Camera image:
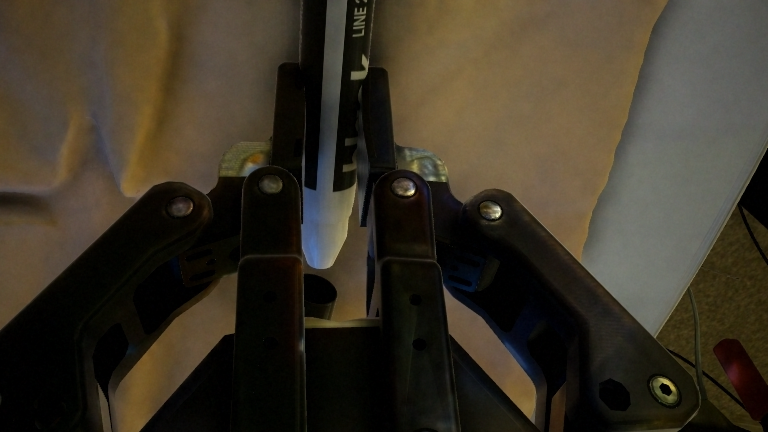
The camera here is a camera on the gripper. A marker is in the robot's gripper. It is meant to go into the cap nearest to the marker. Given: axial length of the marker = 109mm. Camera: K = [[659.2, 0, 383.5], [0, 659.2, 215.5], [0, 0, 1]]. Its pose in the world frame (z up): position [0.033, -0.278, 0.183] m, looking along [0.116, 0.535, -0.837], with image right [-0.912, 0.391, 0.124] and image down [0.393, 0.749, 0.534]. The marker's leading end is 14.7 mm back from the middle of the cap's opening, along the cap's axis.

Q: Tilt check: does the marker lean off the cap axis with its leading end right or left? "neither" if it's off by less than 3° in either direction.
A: right

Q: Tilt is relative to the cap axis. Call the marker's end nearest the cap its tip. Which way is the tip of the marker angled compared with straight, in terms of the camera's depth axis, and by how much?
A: Away from the camera, 3°

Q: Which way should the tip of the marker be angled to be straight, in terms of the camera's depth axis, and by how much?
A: Toward the camera, 3°

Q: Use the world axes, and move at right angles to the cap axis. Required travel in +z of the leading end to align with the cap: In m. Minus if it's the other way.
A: -0.0057

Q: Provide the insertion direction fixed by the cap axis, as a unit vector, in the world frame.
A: [0.67, 0.74, 0.01]

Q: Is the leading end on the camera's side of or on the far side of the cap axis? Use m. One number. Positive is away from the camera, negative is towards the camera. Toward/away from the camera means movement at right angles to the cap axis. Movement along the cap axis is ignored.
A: -0.0061

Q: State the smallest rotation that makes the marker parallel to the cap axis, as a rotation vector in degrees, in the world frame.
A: [0, 0, -13]
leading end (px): (320, 261)
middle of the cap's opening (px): (313, 288)
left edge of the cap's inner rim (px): (291, 281)
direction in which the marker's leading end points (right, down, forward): [-0.11, 0.85, 0.52]
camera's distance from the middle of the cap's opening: 21.1 cm
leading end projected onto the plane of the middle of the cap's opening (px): (307, 298)
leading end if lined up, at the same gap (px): (327, 251)
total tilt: 13°
